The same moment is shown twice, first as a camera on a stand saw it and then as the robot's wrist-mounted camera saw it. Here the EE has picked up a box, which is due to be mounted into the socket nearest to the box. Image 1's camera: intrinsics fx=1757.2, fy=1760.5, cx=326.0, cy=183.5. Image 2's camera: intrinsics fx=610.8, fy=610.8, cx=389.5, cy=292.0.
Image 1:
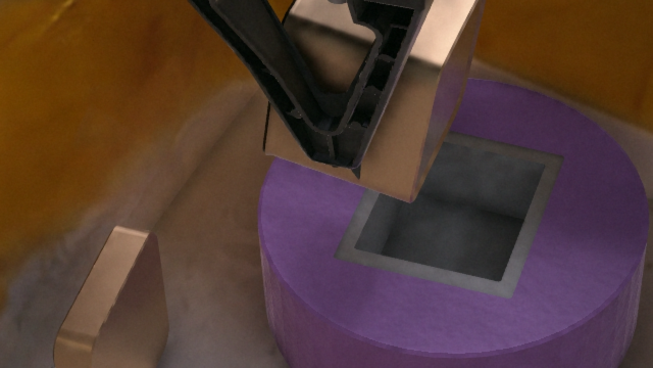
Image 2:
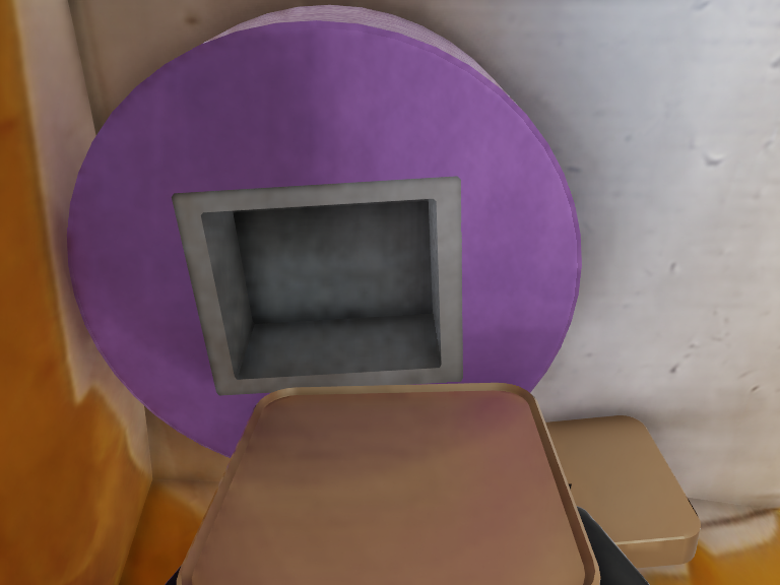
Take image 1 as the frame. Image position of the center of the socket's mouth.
x=451, y=205
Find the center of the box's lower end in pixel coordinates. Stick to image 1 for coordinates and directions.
x=364, y=132
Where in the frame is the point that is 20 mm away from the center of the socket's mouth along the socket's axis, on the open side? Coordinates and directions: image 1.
x=452, y=153
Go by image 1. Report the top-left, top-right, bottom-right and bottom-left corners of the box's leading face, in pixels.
x=320, y=61, x=460, y=108, x=411, y=209, x=263, y=158
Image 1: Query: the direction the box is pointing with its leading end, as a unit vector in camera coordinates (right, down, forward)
[-0.12, 0.70, 0.71]
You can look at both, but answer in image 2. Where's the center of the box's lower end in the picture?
x=399, y=479
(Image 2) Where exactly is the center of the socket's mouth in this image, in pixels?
x=328, y=296
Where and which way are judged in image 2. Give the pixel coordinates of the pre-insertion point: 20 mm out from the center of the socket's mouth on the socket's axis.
x=321, y=349
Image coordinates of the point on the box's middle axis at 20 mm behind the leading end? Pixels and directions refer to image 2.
x=397, y=564
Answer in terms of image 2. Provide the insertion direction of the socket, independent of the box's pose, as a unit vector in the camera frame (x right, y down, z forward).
[-0.02, -0.49, 0.87]
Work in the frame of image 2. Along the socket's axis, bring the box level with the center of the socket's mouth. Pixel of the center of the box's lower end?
x=394, y=369
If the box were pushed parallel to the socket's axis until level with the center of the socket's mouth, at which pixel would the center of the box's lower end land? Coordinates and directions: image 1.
x=367, y=221
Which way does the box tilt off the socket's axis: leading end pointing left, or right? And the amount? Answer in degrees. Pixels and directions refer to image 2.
right, 3.6°
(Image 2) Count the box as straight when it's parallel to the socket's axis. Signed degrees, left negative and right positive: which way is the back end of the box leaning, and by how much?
-3.6°
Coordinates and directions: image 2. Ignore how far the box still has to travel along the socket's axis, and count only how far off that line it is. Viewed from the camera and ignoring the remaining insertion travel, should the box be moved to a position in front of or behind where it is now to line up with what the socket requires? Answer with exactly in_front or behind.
in_front
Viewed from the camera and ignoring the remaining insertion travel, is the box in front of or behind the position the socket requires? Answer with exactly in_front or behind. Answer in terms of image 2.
behind
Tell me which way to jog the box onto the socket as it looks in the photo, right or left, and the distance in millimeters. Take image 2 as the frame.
Left, 15.0 millimeters
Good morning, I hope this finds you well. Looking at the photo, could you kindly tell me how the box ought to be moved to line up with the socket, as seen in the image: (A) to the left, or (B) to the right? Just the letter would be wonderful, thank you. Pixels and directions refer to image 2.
A
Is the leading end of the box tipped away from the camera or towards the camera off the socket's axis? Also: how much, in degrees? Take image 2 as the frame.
away, 8.3°
